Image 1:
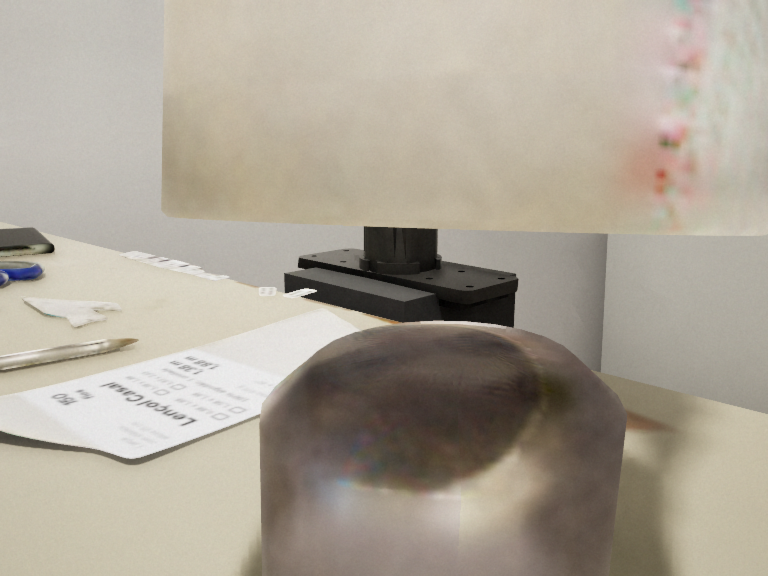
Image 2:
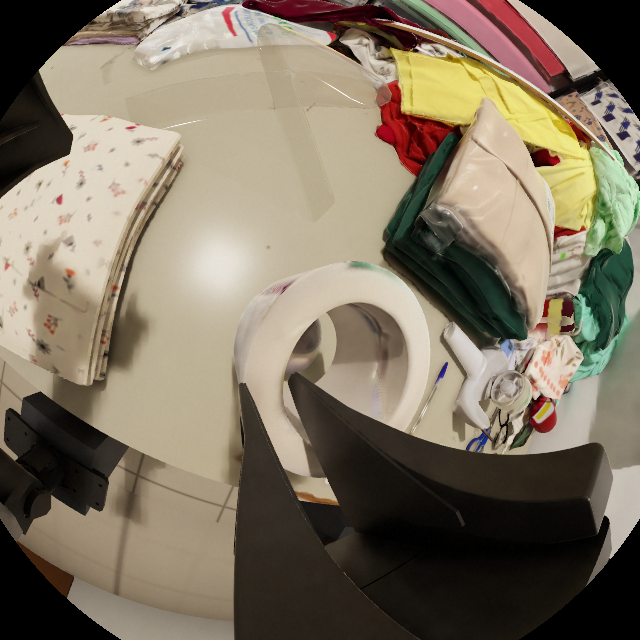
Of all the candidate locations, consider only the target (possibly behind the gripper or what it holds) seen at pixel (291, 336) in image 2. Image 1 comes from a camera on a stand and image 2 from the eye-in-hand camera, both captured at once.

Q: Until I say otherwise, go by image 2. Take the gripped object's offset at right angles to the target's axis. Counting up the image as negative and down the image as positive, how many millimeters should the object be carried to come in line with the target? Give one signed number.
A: -8.5 mm

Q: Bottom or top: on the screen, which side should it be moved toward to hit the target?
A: top

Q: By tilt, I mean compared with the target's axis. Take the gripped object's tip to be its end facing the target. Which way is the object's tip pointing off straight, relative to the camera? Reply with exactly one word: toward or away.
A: toward

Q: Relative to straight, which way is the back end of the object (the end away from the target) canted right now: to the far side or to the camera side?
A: Far side

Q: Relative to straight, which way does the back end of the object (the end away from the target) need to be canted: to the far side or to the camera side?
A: Camera side

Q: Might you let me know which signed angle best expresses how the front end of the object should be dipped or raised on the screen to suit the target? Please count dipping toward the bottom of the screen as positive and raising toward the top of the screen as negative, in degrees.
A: +6.9°
